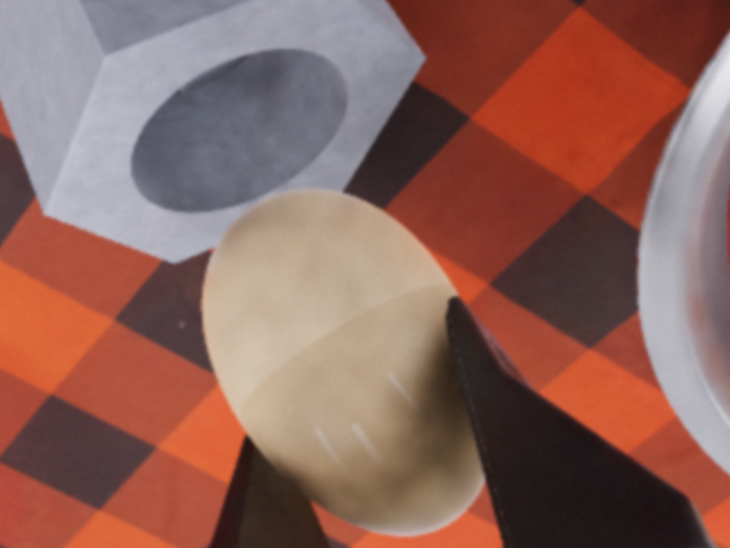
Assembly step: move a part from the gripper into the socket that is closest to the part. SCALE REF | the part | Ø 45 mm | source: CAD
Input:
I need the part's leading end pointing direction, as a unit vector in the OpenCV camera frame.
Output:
[-0.51, -0.79, 0.34]

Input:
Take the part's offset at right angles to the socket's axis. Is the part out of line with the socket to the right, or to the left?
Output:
left

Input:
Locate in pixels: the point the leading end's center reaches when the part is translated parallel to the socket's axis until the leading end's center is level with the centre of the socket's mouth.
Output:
(224, 146)

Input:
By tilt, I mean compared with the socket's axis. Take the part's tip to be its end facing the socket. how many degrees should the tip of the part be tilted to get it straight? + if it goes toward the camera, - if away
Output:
-14°

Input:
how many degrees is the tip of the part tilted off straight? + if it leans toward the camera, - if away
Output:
+14°

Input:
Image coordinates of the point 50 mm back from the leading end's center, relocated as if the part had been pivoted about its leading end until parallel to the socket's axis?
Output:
(376, 441)

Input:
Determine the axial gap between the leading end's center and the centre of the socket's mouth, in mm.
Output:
16 mm

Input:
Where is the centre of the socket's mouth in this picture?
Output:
(242, 135)

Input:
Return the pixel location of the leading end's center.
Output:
(256, 209)

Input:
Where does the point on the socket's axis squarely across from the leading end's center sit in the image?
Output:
(275, 198)

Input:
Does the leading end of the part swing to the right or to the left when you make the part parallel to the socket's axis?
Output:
Right

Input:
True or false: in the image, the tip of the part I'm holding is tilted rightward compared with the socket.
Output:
False
